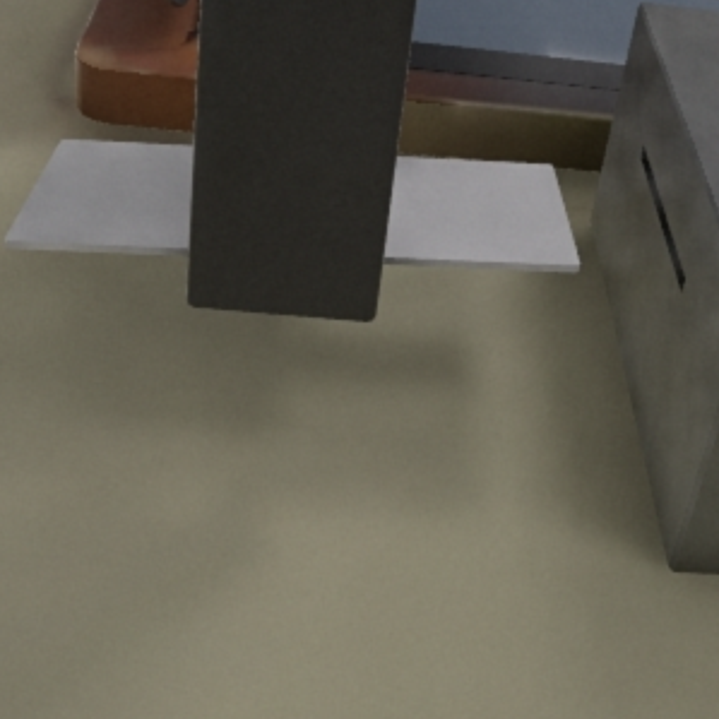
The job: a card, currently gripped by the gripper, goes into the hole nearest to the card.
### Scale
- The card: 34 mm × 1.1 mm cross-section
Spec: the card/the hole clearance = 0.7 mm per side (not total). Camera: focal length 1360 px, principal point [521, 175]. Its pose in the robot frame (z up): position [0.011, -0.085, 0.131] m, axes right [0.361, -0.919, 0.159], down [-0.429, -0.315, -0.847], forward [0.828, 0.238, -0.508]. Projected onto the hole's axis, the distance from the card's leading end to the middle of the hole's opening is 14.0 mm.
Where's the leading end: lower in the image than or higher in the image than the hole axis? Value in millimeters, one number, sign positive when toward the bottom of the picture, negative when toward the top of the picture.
1.4
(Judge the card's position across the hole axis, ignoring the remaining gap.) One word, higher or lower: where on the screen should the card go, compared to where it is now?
higher
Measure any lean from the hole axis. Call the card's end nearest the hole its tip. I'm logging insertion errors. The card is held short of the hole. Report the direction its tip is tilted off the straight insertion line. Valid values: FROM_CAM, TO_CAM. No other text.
TO_CAM
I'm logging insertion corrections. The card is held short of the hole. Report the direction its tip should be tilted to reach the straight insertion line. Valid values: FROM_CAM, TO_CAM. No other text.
FROM_CAM
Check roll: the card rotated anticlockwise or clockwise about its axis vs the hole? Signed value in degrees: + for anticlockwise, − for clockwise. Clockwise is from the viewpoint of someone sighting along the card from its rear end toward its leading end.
8
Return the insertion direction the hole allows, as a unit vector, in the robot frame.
[0.44, -0.90, 0.00]
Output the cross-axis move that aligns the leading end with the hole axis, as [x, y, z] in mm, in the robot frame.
[-0.2, -0.1, 1.8]
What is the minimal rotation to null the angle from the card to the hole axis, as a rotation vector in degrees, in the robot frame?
[3, 1, 1]
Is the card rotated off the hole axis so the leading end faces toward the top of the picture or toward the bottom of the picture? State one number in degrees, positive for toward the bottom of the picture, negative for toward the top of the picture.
-2
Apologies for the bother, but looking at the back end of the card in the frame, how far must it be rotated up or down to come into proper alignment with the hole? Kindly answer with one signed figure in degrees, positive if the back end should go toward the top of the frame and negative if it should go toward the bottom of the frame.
+2°
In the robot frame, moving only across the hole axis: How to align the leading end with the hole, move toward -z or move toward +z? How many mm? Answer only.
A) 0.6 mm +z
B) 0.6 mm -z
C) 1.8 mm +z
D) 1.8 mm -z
C
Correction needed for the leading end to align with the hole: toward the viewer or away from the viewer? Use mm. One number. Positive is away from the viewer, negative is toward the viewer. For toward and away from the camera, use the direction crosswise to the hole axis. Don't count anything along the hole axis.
-1.1
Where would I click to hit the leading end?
[565, 214]
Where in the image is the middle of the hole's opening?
[661, 213]
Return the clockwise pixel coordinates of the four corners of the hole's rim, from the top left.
[643, 144], [685, 279], [681, 293], [640, 157]
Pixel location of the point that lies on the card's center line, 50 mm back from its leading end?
[214, 197]
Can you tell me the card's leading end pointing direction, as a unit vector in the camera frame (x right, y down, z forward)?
[0.99, 0.05, 0.12]
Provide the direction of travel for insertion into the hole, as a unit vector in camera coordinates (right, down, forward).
[0.98, 0.09, 0.16]
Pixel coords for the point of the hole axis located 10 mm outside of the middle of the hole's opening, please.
[594, 207]
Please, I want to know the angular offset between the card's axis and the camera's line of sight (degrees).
81 degrees
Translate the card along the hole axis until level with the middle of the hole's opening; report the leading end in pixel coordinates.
[658, 222]
